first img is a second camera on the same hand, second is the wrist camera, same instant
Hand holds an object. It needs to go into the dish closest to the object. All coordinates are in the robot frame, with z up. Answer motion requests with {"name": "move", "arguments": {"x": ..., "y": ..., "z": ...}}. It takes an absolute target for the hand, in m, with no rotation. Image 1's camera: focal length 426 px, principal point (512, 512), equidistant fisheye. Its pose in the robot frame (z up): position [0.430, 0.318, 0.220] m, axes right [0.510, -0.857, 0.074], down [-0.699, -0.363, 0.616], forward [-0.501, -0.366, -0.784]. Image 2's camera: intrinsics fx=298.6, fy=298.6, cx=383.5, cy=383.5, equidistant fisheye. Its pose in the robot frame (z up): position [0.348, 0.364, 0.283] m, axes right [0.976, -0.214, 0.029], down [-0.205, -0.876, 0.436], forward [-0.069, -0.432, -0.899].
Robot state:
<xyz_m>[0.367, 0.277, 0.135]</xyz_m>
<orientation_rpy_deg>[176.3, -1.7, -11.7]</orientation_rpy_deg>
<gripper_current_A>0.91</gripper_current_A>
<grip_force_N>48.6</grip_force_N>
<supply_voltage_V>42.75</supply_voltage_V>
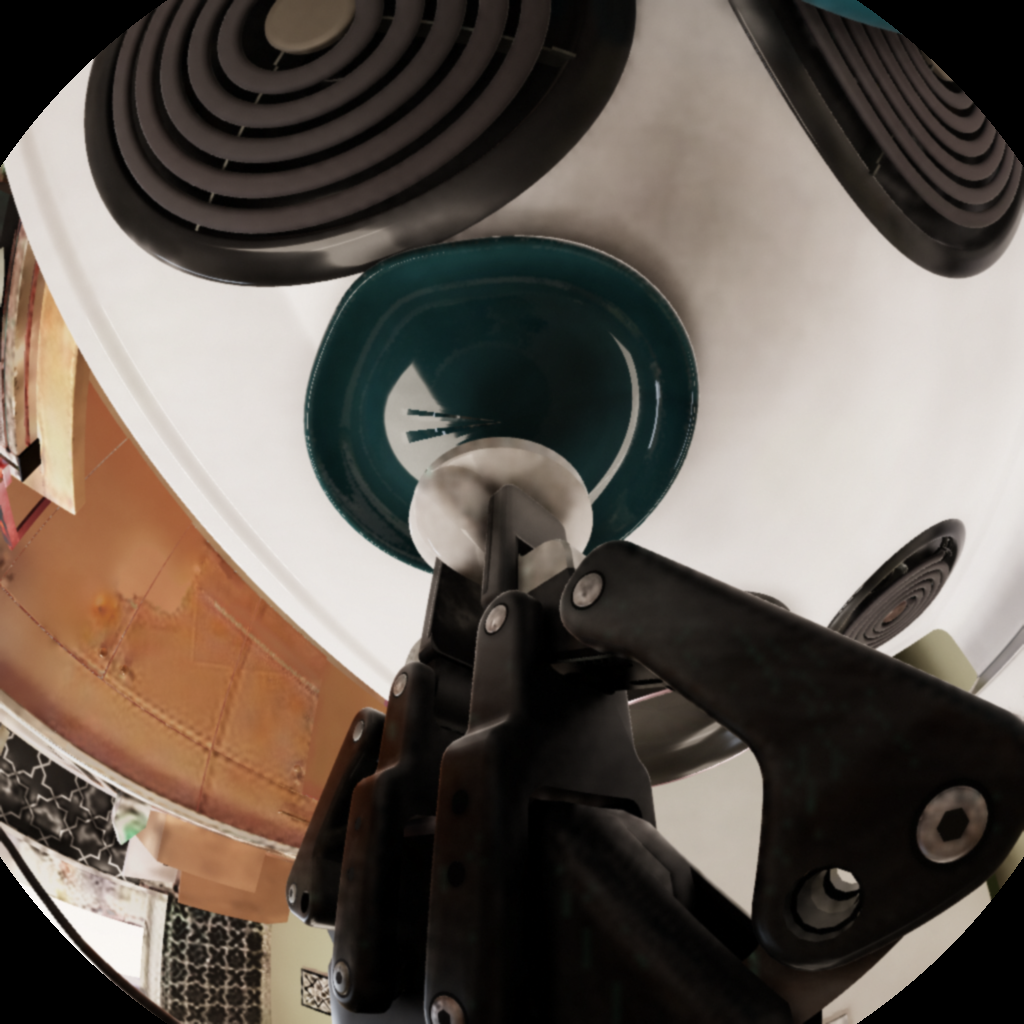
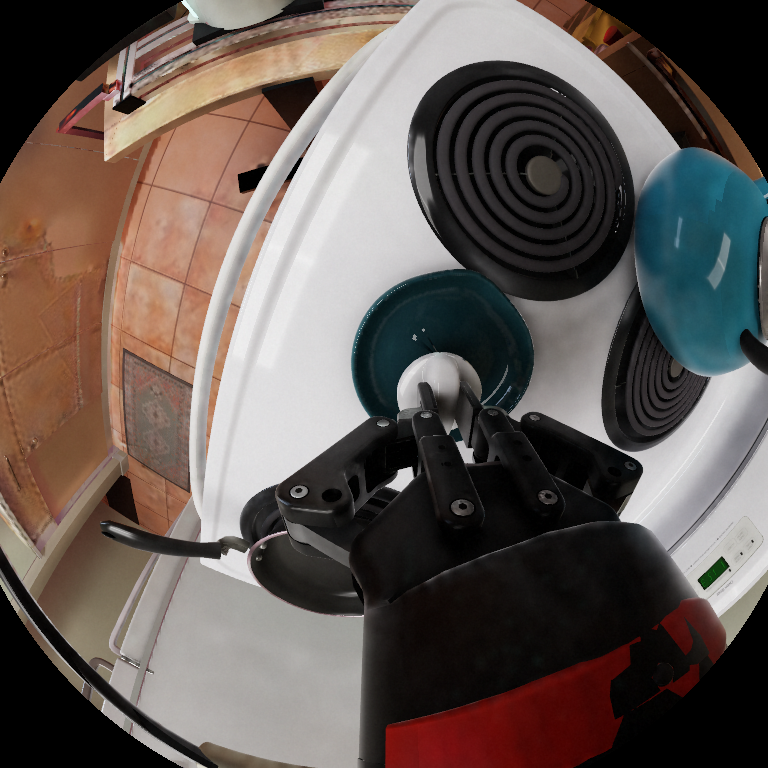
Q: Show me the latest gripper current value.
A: 0.91 A
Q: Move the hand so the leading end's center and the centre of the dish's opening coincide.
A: {"name": "move", "arguments": {"x": 0.379, "y": 0.281, "z": 0.114}}
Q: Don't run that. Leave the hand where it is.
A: {"name": "move", "arguments": {"x": 0.367, "y": 0.277, "z": 0.135}}
